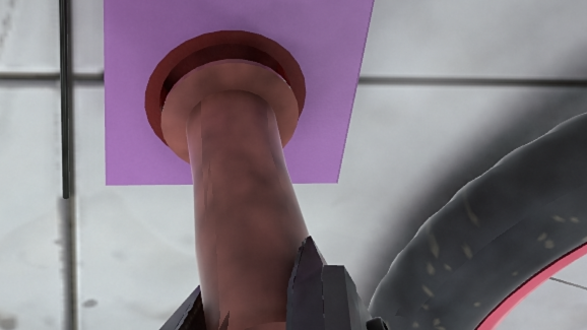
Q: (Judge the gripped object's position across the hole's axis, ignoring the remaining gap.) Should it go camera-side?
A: No.
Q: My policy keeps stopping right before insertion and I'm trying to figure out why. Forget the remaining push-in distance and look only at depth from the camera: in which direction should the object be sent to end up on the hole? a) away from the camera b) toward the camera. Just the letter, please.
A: a
